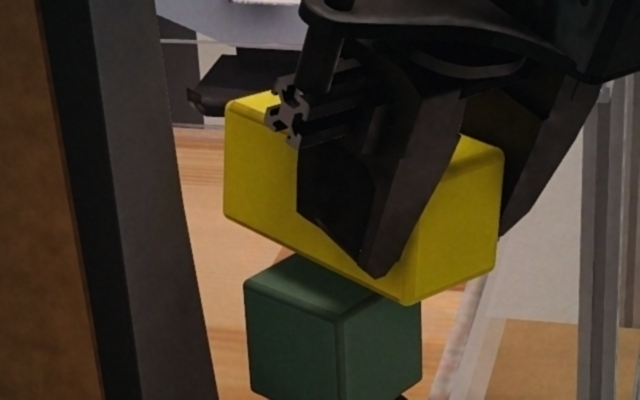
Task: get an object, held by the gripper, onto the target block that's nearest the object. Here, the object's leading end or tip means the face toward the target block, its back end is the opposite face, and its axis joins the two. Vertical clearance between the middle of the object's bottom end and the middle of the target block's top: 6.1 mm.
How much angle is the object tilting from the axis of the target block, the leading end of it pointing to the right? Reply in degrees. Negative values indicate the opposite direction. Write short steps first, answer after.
Leading end at [354, 245]
10 mm back along its center line: [356, 204]
If it were straight, that would be at [352, 205]
The difference has a component of 3.8 px to the right
At about 4.51 px/mm, that's 3.8 / 4.51 = 0.8 mm
Its back end leans asin(0.8 / 10) = 5° that way, so its leading end points to the left
Final answer: -5
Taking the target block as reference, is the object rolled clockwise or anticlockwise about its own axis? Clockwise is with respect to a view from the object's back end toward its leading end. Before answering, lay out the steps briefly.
Across its leading end, its midline runs from [265, 203] to [453, 291]
Matched to the target block, that would run from [257, 206] to [461, 287]
So it's rolled about 5° clockwise
Final answer: clockwise
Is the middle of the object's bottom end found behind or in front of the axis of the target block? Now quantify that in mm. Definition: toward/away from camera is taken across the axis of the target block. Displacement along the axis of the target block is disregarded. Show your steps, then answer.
Leading end at [354, 245], target block at [331, 274]
Gap along the axis ≈ 6.1 mm
Pushed straight on, it lands at [355, 269]
Its miss has a component of 3.7 px away from the viewer
Scale that way ≈ 2.08 px/mm
Offset = 3.7 / 2.08 = 1.8 mm
Final answer: behind, 1.8 mm
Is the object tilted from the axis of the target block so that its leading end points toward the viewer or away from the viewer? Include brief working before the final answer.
Leading end at [354, 245]
10 mm back along its center line: [356, 204]
If it were straight, that would be at [352, 205]
The difference has a component of 0.8 px away from the viewer
At about 1.94 px/mm, that's 0.8 / 1.94 = 0.4 mm
Its back end leans asin(0.4 / 10) = 2° that way, so its leading end points toward the viewer
Final answer: toward
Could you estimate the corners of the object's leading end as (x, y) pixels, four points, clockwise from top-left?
[219, 218], [309, 189], [497, 273], [406, 311]
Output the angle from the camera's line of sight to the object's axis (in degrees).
65 degrees
